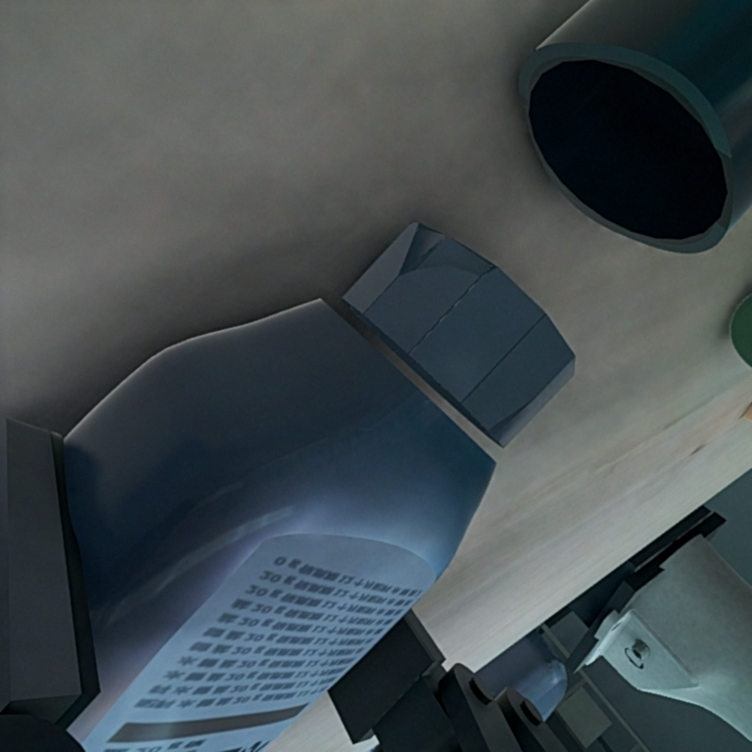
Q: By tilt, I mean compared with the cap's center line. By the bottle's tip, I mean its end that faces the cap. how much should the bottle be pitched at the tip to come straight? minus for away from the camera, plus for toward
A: +4°
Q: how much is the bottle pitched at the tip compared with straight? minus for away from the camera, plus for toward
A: -4°
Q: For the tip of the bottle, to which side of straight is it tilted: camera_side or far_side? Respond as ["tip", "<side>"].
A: ["tip", "far_side"]
